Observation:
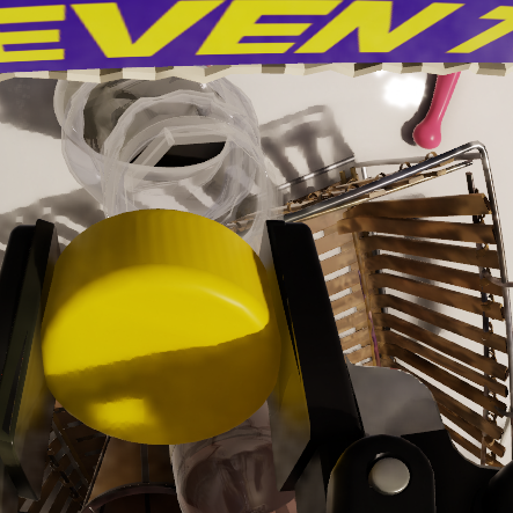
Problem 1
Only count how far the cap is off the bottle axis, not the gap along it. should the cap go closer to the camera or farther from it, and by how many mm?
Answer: closer to the camera, 7.9 mm
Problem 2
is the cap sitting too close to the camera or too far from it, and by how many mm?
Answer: too far from the camera, 7.9 mm
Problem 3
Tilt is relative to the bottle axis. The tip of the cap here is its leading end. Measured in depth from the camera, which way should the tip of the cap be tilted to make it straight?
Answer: Away from the camera
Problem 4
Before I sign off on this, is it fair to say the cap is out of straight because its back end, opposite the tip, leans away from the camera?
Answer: Yes
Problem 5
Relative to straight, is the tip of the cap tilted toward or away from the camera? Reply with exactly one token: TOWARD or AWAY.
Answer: TOWARD
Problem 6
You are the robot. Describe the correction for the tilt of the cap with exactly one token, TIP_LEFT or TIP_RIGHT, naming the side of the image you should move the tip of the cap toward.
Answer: TIP_LEFT
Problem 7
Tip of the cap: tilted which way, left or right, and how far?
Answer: 7° to the right
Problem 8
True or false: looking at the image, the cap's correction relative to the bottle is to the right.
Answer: True
